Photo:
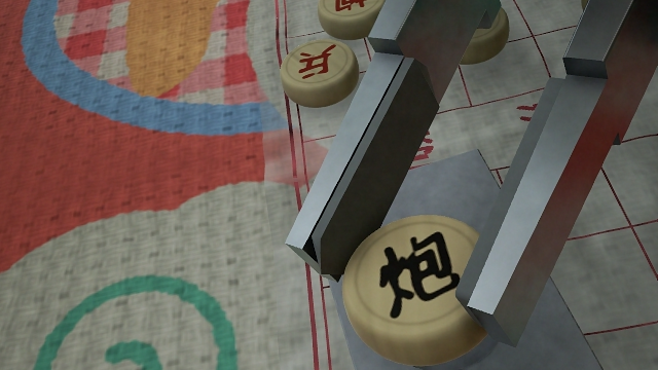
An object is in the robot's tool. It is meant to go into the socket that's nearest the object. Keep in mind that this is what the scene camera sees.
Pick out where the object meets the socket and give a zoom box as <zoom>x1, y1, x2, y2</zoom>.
<zoom>280, 70, 580, 370</zoom>
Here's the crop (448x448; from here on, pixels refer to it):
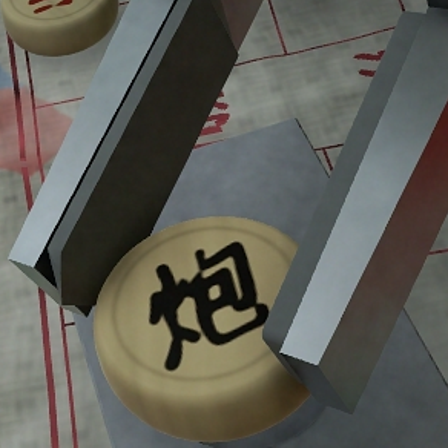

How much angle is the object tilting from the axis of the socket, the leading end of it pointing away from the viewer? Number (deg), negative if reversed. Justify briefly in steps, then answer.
If it were straight, the object would be seen about 30° from end-on
It's seen about 36° from end-on
Its tail end leans 36 - 30 = 6° away from the viewer, so its leading end points toward the viewer
So: -6

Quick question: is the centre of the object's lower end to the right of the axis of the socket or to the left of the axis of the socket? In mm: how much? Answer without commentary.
2.2 mm left

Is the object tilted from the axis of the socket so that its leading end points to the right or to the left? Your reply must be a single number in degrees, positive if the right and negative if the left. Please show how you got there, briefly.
Leading end at (220, 350)
10 mm back along its center line: (204, 303)
If it were straight, that would be at (214, 308)
The difference has a component of 9.8 px to the left
At about 8.5 px/mm, that's 9.8 / 8.5 = 1.2 mm
Its tail end leans asin(1.2 / 10) = 7° that way, so its leading end points to the right
So: 7

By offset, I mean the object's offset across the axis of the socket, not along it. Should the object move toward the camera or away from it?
away

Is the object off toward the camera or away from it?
toward

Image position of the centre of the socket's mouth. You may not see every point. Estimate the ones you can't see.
(238, 358)

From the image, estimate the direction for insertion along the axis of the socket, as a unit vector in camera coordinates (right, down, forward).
[0.18, 0.64, 0.75]

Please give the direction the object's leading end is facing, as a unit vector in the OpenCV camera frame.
[0.29, 0.68, 0.67]

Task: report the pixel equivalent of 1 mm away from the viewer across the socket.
5.8

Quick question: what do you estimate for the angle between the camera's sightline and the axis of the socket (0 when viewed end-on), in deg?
30

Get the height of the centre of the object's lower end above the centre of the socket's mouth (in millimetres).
25.8

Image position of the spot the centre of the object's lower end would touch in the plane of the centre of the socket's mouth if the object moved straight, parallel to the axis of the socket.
(233, 441)
